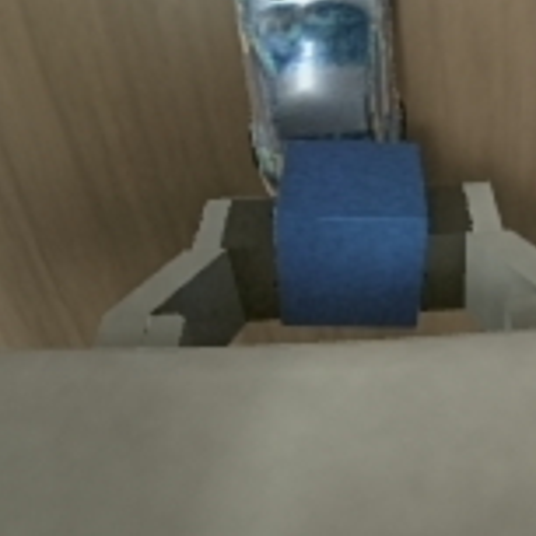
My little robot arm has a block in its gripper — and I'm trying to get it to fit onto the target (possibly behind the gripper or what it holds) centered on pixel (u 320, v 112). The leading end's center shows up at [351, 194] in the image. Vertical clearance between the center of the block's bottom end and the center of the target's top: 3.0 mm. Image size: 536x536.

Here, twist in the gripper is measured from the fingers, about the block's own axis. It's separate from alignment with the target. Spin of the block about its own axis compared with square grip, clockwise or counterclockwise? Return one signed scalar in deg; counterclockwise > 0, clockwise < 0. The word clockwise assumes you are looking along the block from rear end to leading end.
-6
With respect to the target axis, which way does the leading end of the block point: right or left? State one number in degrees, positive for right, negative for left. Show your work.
Leading end at [351, 194]
20 mm back along its center line: [350, 259]
If it were straight, that would be at [351, 259]
The difference has a component of 0.9 px left
At about 5.7 px/mm, that's 0.9 / 5.7 = 0.2 mm
Its rear end leans asin(0.2 / 20) = 1° that way, so its leading end points right
Final answer: 1
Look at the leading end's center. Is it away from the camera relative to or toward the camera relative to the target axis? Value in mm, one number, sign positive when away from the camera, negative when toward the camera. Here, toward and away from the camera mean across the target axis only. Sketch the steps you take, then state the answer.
Leading end at [351, 194], target at [320, 112]
Gap along the axis ≈ 3.0 mm
Pushed straight on, it lands at [351, 185]
Its miss has a component of 72.4 px away from the camera
Scale that way ≈ 4.38 px/mm
Offset = 72.4 / 4.38 = 16.5 mm
Final answer: 16.5
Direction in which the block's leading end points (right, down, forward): [0.00, -0.59, 0.81]
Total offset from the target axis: 17.8 mm
